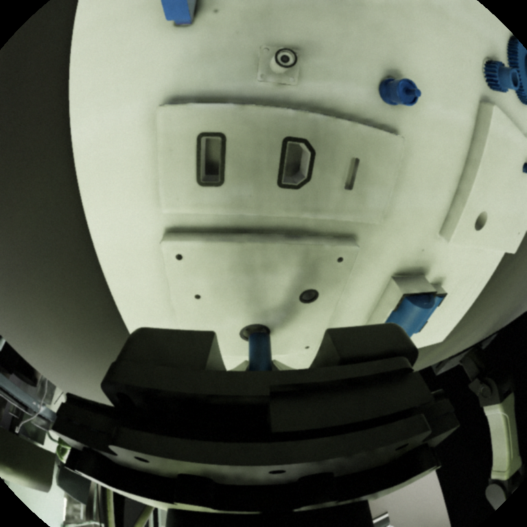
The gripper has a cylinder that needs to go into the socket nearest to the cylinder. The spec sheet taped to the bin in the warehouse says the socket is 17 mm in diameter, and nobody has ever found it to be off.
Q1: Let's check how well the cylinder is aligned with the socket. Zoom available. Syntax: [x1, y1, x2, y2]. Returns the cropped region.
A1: [210, 290, 310, 390]
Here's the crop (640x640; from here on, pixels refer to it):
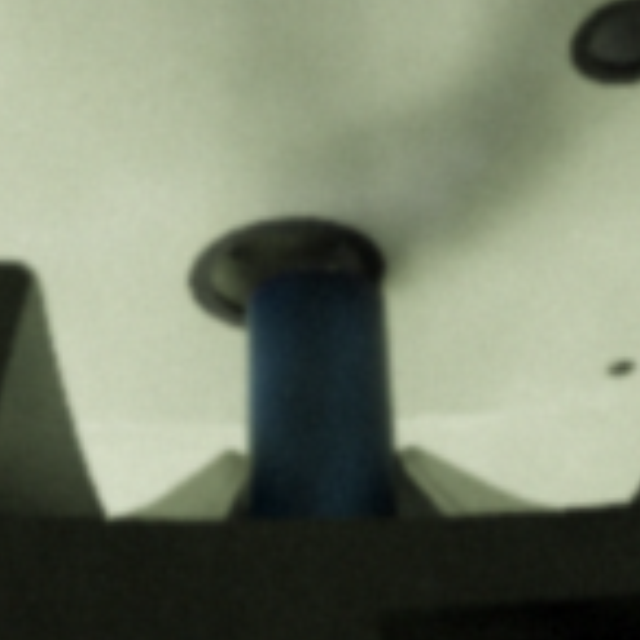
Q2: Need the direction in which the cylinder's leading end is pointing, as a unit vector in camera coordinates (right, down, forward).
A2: [-0.03, -0.60, 0.80]
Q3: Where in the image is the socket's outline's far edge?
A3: (292, 320)
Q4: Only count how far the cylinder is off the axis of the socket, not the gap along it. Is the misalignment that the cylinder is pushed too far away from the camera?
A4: Yes
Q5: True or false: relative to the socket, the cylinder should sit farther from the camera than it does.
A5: False
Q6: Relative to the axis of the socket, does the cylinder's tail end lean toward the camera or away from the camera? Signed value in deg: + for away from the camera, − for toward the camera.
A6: 0
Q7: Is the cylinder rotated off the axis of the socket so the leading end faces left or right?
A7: Right
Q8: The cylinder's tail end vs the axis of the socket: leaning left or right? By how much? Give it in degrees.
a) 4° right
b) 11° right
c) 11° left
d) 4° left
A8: d
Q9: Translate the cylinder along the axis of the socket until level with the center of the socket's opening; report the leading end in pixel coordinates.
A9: (315, 293)
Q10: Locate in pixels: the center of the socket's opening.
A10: (287, 278)
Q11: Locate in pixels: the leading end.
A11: (317, 303)
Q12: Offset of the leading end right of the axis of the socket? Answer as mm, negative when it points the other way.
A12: 3.0
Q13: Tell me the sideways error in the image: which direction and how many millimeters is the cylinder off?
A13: Right, 3.0 mm
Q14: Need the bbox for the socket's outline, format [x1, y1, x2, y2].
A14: [211, 232, 361, 320]
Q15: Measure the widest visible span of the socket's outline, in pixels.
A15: 150 px
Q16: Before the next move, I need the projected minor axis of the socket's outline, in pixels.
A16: 87 px
